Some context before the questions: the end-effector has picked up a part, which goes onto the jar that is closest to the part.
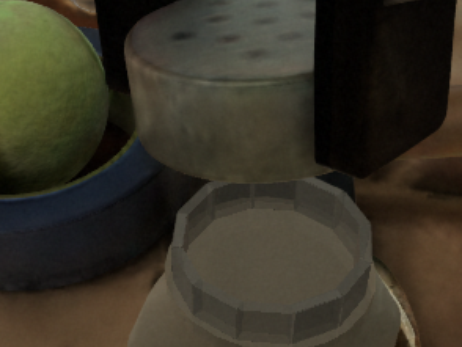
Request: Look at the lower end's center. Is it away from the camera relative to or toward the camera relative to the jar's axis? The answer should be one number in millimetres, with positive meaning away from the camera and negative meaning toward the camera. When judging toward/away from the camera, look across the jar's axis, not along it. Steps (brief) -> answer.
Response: Lower end at (266, 121), jar at (271, 235)
Gap along the axis ≈ 24.7 mm
Pushed straight on, it lands at (260, 230)
Its miss has a component of 4.6 px away from the camera
Scale that way ≈ 4.09 px/mm
Offset = 4.6 / 4.09 = 1.1 mm
Final answer: 1.1
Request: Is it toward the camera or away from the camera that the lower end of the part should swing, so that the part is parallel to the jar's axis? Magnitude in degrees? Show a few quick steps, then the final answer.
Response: Lower end at (266, 121)
10 mm back along its center line: (263, 61)
If it were straight, that would be at (270, 68)
The difference has a component of 8.6 px away from the camera
At about 4.05 px/mm, that's 8.6 / 4.05 = 2.1 mm
Its top leans asin(2.1 / 10) = 12° that way, so its lower end points toward the camera
Final answer: Away, 12°
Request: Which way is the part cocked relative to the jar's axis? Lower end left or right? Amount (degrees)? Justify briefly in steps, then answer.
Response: Lower end at (266, 121)
10 mm back along its center line: (263, 61)
If it were straight, that would be at (270, 68)
The difference has a component of 7.5 px left
At about 6.71 px/mm, that's 7.5 / 6.71 = 1.1 mm
Its top leans asin(1.1 / 10) = 6° that way, so its lower end points right
Final answer: Right, 6°
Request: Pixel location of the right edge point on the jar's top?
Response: (374, 241)
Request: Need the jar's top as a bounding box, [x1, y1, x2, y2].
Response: [171, 168, 371, 312]
